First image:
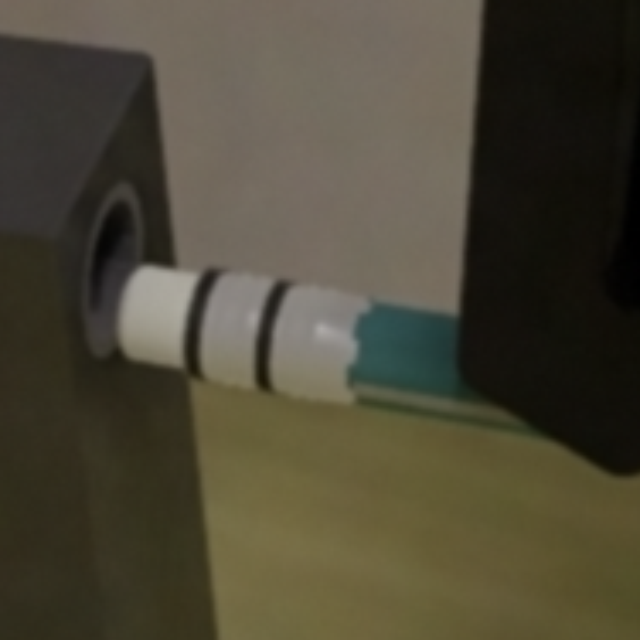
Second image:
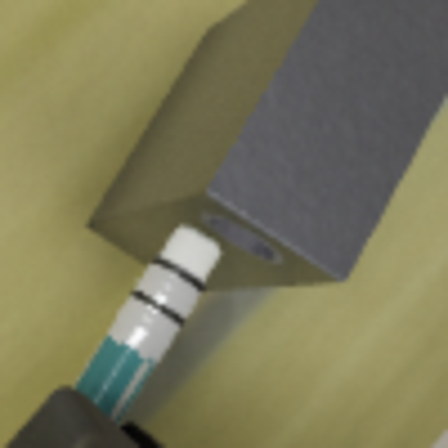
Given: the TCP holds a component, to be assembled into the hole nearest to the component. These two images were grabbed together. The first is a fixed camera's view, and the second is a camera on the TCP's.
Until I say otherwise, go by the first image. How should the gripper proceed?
Shift the component 2.6 mm up in the image and 4.3 mm away from the camera. Then push it straight in.
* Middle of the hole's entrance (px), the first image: (113,270)
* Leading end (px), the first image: (129,310)
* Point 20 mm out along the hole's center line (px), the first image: (382,308)
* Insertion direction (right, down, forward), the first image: [-0.96, -0.15, 0.24]
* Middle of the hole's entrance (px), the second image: (241,238)
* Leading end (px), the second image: (201,237)
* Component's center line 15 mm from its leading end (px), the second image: (140,335)
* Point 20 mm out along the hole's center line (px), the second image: (163,368)
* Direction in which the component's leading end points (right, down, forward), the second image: [0.53, -0.81, 0.26]
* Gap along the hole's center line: 3.0 mm
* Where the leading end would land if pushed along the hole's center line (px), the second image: (212,217)
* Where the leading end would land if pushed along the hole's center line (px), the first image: (89,304)
